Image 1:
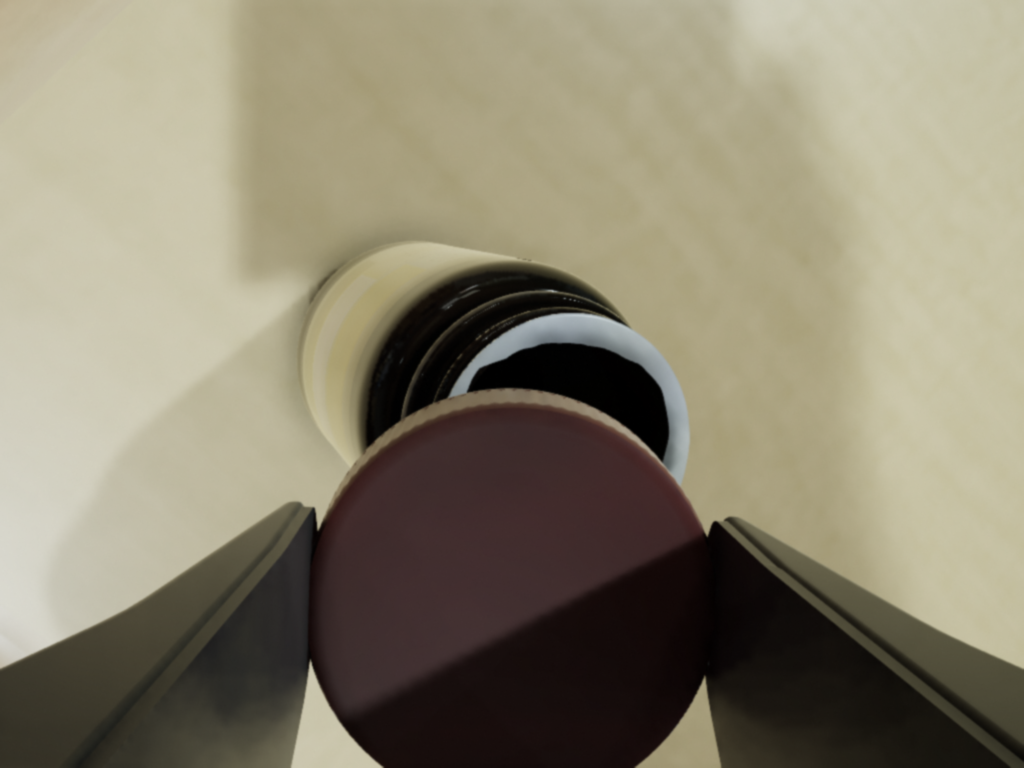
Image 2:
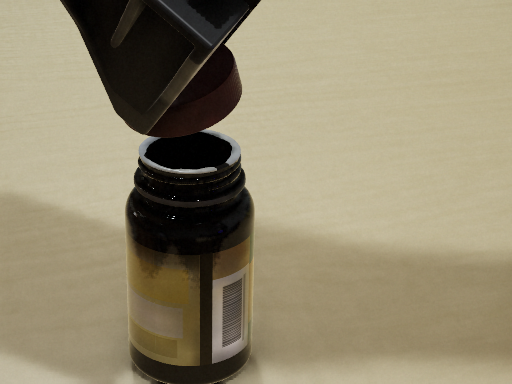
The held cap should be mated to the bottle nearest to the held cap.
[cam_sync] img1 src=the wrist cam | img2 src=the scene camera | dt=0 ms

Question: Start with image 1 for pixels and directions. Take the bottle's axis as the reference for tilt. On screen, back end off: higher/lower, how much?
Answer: Higher, 5°

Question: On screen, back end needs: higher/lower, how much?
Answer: Lower, 5°

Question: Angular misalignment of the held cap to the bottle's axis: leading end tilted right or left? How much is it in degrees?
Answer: Right, 16°

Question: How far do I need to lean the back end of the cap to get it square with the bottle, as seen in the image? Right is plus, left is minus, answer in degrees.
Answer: 16°

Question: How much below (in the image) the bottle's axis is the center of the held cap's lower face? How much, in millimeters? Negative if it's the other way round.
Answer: +7

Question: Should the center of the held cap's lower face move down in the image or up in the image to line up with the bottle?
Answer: Up
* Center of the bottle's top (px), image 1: (568, 449)
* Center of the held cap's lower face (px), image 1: (508, 580)
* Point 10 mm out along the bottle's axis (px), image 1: (598, 466)
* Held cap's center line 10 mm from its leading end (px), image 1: (512, 607)
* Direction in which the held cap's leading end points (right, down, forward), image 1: [-0.04, -0.09, 0.99]
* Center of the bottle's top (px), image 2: (189, 149)
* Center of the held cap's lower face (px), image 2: (181, 98)
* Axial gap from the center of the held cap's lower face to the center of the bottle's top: 27 mm
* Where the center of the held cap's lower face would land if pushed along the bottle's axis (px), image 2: (182, 173)
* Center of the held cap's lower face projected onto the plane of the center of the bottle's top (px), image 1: (440, 510)

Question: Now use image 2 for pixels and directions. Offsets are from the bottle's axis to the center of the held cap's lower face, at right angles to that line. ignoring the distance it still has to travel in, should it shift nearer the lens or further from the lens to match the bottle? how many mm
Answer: further from the lens, 19 mm

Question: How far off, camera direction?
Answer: 19 mm too close to the camera.
